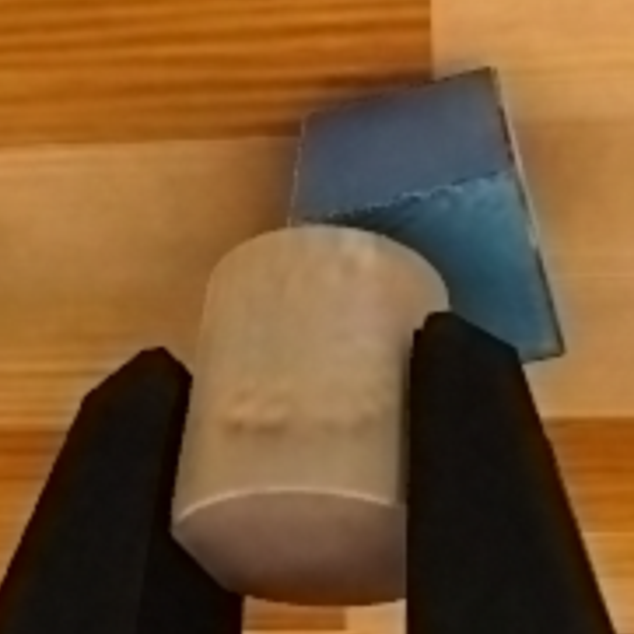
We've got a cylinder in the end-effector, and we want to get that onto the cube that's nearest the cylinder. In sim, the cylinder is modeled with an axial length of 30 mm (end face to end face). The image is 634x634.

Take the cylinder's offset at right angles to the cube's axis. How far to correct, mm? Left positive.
-13 mm
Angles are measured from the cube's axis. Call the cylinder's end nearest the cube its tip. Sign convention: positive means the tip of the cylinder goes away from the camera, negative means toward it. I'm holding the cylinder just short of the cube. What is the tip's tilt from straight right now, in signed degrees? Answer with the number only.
-15
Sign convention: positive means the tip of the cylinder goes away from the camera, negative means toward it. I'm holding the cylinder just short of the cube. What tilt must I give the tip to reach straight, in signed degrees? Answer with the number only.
15
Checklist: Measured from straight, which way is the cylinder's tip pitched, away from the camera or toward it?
The tip is pitched 15° toward the camera.
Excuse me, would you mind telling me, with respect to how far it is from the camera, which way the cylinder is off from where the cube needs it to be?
Too near the camera
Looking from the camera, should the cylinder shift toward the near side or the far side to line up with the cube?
Far side
